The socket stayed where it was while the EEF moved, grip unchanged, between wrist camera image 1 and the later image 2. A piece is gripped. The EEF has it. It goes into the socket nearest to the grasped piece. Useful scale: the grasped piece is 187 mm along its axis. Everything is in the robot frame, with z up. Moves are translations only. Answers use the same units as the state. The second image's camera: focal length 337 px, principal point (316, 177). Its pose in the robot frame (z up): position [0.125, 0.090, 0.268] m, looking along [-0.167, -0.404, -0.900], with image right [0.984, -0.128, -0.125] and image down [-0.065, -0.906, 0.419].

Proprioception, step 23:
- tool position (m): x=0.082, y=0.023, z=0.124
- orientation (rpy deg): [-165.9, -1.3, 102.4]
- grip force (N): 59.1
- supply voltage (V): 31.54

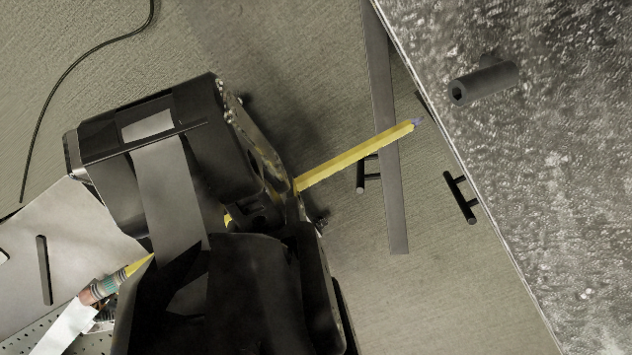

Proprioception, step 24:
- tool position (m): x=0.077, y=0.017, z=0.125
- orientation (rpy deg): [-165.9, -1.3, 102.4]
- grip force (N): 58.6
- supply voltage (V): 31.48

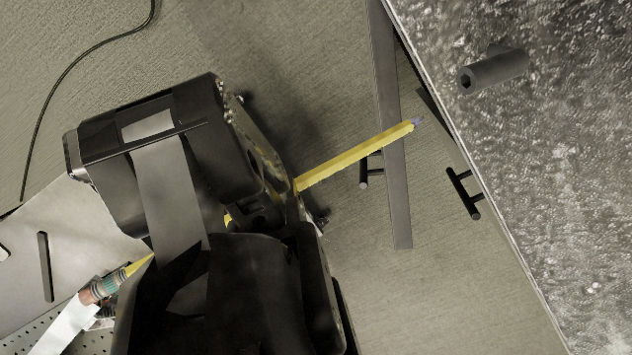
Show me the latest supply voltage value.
31.48 V

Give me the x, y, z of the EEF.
x=0.077, y=0.017, z=0.125
